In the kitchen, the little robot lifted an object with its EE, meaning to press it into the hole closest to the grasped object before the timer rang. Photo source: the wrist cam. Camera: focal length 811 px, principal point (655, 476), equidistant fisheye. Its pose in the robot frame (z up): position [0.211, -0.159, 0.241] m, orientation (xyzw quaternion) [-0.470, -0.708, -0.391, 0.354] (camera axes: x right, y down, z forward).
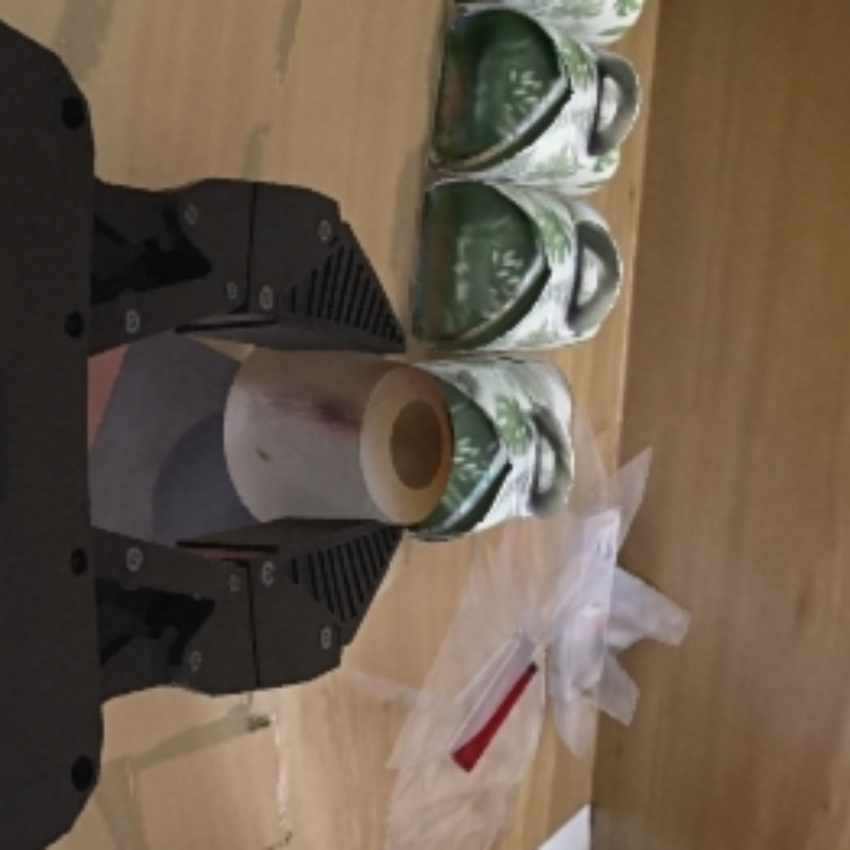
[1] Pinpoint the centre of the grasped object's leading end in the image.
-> (293, 431)
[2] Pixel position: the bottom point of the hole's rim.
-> (202, 590)
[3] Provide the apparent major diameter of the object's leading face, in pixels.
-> 196
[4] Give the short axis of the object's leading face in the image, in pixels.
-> 135
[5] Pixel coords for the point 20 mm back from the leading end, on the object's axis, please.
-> (347, 431)
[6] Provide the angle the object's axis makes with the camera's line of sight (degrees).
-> 45.1
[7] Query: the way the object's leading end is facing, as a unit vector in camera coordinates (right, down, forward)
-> [-0.94, -0.03, 0.33]
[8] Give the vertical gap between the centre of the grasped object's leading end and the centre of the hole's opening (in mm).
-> 21.4
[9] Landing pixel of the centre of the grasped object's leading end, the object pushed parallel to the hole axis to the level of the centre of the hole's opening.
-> (251, 418)
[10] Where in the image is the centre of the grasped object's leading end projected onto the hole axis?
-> (272, 521)
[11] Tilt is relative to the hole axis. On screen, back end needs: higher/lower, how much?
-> Lower, 13.0°
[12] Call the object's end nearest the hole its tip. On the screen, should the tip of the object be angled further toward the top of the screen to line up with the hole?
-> Yes
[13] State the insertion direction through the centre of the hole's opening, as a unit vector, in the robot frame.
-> [0.00, 0.00, -1.00]
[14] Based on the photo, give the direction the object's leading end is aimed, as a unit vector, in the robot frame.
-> [0.22, -0.08, -0.97]
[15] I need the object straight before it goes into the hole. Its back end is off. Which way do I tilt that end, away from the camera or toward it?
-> Toward the camera.
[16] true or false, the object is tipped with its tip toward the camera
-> true
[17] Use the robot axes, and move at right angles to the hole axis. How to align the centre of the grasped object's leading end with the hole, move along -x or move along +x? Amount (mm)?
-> 24.8 mm +x
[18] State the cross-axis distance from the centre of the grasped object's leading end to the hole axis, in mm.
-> 25.0
